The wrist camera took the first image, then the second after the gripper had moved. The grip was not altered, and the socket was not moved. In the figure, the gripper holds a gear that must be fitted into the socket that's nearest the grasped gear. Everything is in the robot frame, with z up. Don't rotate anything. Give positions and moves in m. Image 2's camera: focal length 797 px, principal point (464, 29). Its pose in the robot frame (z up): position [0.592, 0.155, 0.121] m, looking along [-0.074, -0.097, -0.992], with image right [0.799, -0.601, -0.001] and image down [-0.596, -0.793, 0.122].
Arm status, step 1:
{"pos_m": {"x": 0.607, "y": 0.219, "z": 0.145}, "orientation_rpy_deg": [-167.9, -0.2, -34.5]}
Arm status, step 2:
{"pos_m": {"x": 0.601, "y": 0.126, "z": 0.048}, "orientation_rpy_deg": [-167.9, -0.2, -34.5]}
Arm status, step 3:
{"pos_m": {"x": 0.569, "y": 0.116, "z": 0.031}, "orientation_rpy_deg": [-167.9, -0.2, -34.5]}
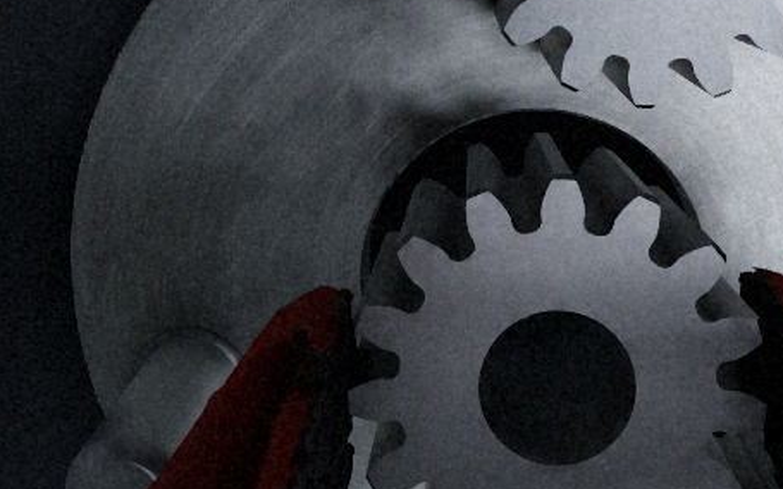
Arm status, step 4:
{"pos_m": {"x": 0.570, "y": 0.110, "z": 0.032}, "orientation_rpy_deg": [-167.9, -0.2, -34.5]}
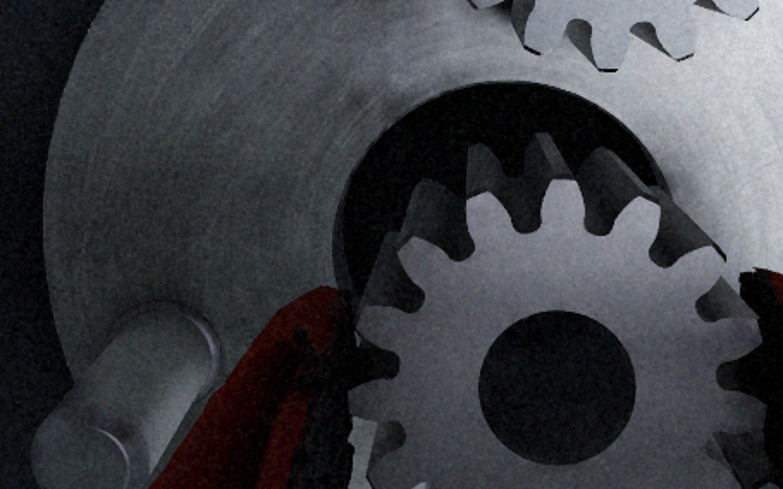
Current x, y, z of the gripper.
{"x": 0.570, "y": 0.110, "z": 0.032}
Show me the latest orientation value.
[-167.9, -0.2, -34.5]
